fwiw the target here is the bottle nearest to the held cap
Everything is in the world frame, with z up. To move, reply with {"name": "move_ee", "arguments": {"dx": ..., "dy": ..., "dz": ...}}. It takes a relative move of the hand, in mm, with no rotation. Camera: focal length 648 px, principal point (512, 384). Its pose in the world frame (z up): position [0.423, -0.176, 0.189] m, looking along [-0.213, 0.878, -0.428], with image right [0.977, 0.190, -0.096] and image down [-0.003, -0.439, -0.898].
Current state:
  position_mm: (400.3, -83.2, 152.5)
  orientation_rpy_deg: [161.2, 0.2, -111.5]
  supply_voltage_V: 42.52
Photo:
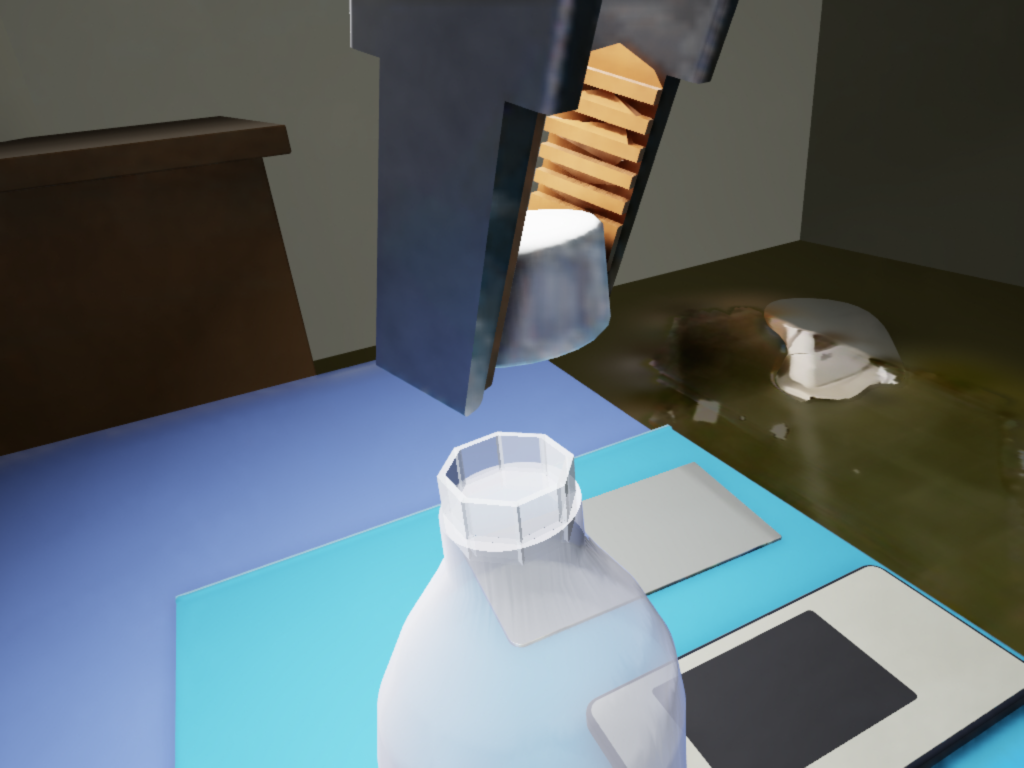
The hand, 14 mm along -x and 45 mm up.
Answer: {"name": "move_ee", "arguments": {"dx": -14.0, "dy": 0.0, "dz": 45.0}}
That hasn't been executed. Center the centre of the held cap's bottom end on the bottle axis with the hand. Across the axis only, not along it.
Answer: {"name": "move_ee", "arguments": {"dx": -4.6, "dy": 2.6, "dz": 0.0}}
